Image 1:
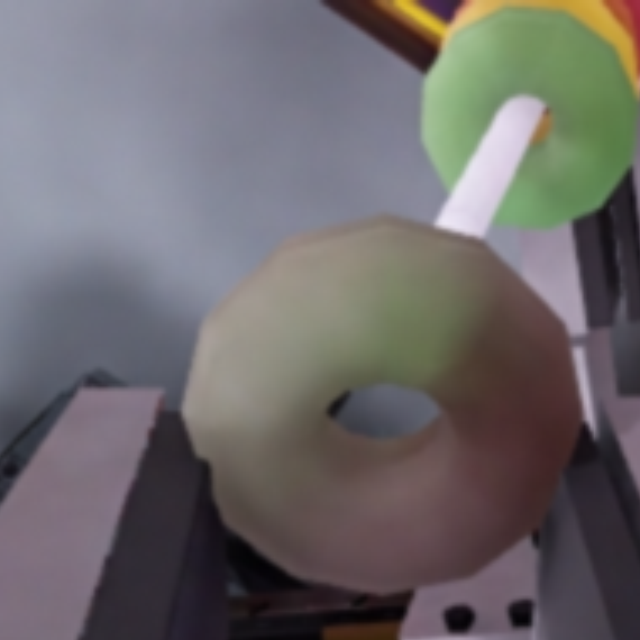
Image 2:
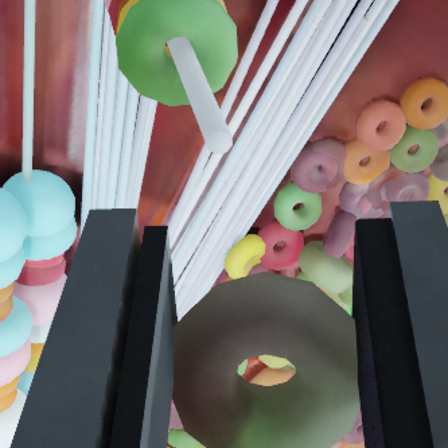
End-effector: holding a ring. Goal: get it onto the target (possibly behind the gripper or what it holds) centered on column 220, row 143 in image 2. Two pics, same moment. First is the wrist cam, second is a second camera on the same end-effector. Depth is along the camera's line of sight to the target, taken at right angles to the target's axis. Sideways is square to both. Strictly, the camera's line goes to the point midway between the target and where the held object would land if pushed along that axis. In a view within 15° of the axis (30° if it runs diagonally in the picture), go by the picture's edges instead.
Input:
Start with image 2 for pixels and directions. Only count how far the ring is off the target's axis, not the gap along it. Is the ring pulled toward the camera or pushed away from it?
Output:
pushed
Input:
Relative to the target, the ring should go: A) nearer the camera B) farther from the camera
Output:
A
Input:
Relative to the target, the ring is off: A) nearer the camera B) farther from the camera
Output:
B
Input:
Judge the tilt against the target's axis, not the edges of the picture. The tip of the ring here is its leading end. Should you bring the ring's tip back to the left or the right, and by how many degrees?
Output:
The left, 10°
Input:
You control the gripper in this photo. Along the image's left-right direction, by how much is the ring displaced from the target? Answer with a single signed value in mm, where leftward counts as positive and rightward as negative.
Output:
+3.8 mm
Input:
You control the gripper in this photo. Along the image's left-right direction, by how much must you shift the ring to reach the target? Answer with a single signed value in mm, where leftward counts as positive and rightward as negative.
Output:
-3.8 mm
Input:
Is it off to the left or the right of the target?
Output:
left
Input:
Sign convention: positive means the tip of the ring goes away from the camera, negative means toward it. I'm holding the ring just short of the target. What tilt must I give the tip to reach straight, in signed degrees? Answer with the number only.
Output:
-12
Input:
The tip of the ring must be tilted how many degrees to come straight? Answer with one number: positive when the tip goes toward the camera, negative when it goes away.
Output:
+12°
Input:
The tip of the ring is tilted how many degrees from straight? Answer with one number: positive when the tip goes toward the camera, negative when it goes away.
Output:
-12°
